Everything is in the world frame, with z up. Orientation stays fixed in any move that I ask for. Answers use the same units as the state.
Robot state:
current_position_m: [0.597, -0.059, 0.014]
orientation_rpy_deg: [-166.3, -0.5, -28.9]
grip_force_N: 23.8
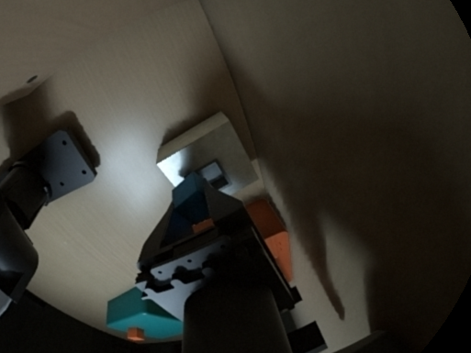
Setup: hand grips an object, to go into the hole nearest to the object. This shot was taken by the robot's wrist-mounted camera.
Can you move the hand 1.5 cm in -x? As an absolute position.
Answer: [0.582, -0.059, 0.014]
